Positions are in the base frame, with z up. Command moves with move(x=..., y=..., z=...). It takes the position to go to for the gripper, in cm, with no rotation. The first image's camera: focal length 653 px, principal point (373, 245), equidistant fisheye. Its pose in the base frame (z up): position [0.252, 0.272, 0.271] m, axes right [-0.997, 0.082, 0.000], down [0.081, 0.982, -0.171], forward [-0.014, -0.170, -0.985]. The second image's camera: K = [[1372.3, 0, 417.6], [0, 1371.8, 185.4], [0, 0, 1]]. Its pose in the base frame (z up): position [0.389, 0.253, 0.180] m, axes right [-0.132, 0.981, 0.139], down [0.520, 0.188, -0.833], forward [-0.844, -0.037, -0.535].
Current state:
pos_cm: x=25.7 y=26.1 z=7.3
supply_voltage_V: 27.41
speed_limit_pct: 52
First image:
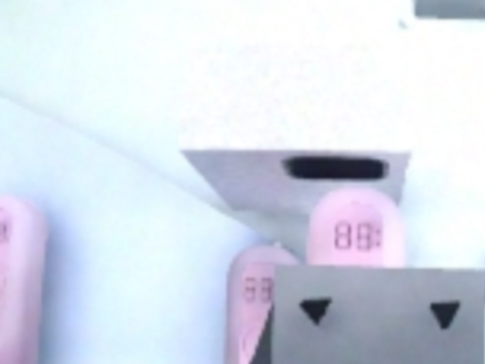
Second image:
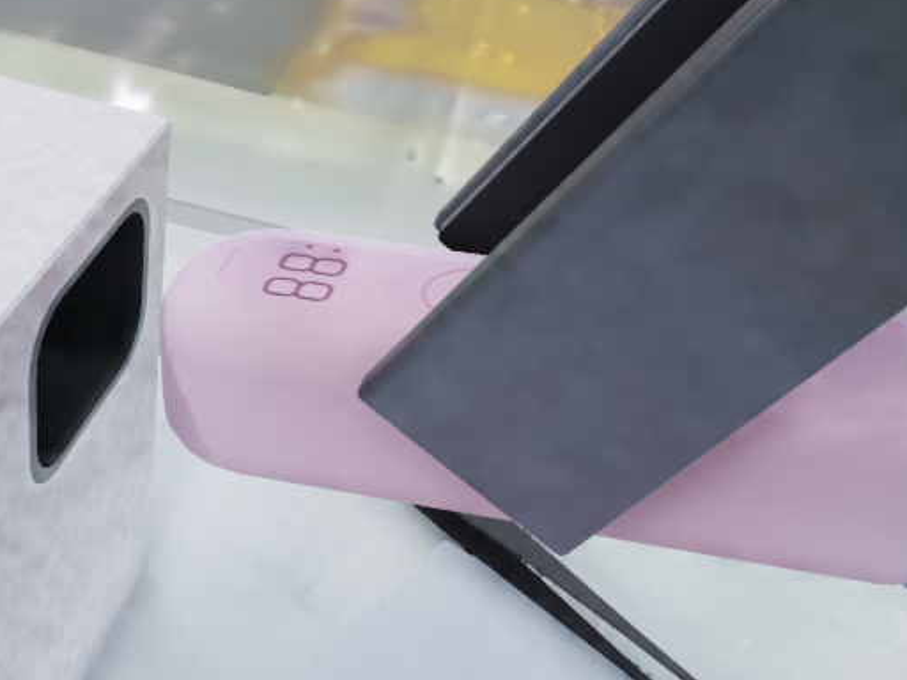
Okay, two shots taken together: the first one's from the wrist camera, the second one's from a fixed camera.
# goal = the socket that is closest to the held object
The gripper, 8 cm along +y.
move(x=25.7, y=34.1, z=7.3)
